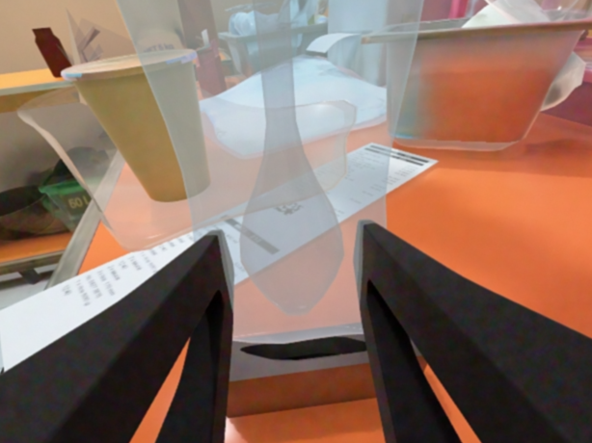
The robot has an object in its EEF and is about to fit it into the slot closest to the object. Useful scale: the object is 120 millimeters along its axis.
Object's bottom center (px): (298, 337)
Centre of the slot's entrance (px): (309, 347)
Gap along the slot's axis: 22.3 mm
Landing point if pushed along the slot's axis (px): (303, 376)

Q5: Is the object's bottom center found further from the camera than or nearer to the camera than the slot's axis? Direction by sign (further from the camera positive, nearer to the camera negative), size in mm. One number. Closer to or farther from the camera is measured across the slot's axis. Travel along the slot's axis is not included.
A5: -11.0

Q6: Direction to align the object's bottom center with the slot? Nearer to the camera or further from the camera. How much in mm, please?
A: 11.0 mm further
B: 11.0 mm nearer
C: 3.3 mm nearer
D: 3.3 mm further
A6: A

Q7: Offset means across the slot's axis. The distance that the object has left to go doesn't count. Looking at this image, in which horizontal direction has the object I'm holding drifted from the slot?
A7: To the left.

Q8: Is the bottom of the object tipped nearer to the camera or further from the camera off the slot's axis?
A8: Nearer

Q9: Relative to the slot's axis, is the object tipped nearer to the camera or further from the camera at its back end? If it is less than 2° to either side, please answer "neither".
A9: Further
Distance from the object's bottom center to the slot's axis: 11.4 mm
